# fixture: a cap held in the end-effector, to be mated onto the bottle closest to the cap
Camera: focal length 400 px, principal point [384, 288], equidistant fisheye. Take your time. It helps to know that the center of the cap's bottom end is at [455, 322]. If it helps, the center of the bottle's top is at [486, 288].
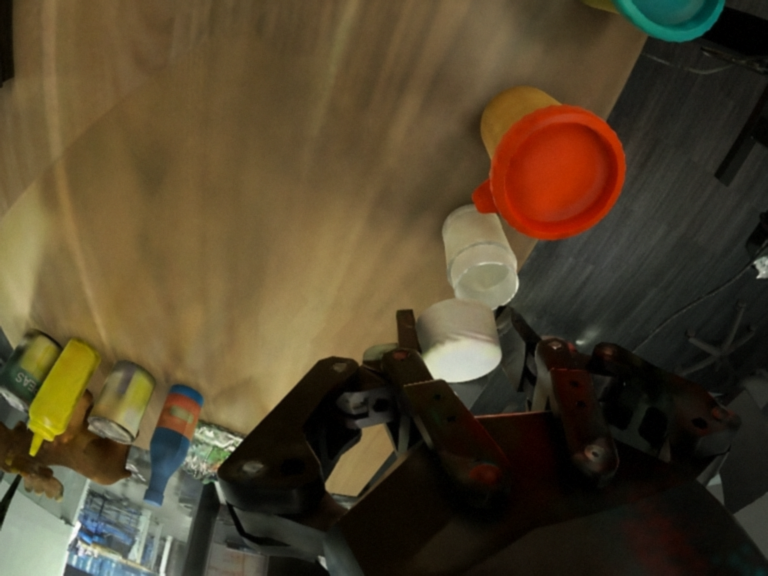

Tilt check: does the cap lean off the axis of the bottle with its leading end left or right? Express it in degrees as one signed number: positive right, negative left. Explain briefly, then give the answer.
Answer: Leading end at [455, 322]
20 mm back along its center line: [461, 364]
If it were straight, that would be at [459, 361]
The difference has a component of 1.1 px right
At about 2.6 px/mm, that's 1.1 / 2.6 = 0.4 mm
Its rear end leans asin(0.4 / 20) = 1° that way, so its leading end points left
Answer: -1
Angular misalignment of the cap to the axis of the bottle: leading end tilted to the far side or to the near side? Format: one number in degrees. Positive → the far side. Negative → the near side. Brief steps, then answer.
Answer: Leading end at [455, 322]
20 mm back along its center line: [461, 364]
If it were straight, that would be at [459, 361]
The difference has a component of 4.2 px to the far side
At about 1.55 px/mm, that's 4.2 / 1.55 = 2.7 mm
Its rear end leans asin(2.7 / 20) = 8° that way, so its leading end points to the near side
Answer: -8
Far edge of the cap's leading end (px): [460, 343]
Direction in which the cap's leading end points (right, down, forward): [-0.03, -0.76, 0.65]
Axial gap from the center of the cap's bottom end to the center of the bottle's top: 17.7 mm
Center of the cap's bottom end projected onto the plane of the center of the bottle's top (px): [451, 293]
